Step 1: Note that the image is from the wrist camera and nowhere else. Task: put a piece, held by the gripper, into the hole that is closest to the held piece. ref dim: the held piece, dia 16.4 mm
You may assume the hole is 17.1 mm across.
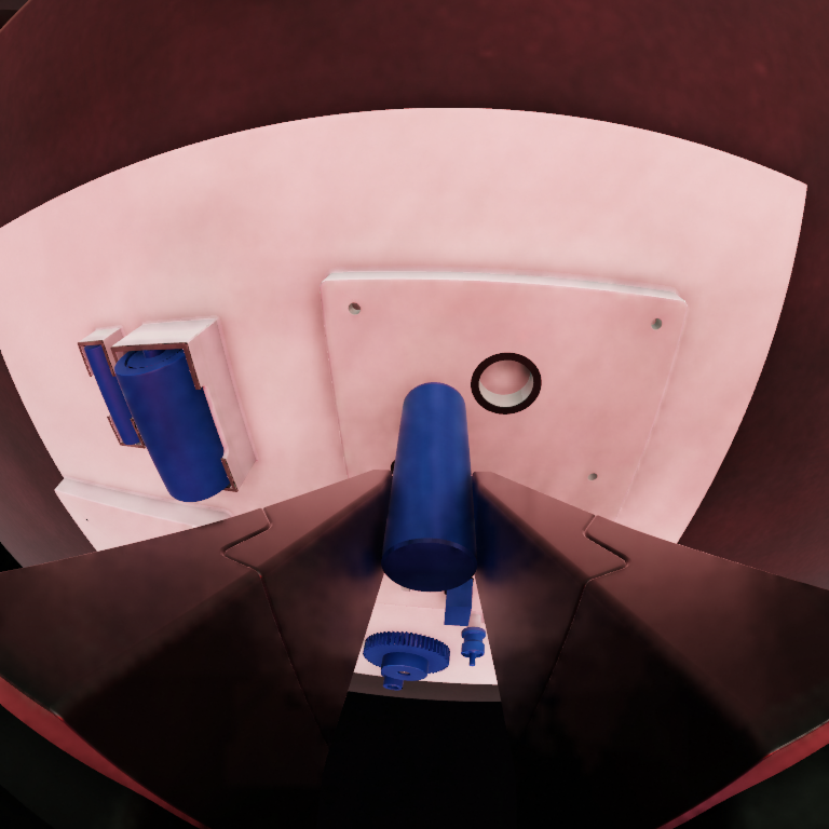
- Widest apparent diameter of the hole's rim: 55 px
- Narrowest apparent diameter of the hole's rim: 48 px
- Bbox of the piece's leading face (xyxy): [402, 381, 465, 433]
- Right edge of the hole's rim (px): (533, 384)
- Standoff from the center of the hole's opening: 22 mm
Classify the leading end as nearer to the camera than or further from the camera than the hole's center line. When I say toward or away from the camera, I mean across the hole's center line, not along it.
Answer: Nearer
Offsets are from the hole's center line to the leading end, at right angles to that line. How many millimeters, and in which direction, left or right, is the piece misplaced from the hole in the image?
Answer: 20 mm, left
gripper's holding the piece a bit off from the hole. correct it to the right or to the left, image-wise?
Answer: to the right
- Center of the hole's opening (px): (506, 384)
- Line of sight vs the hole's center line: 31 degrees
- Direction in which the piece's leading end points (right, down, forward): [0.05, -0.57, 0.82]
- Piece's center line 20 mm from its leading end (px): (432, 459)
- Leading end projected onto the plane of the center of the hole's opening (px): (439, 369)
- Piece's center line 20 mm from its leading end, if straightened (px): (427, 458)
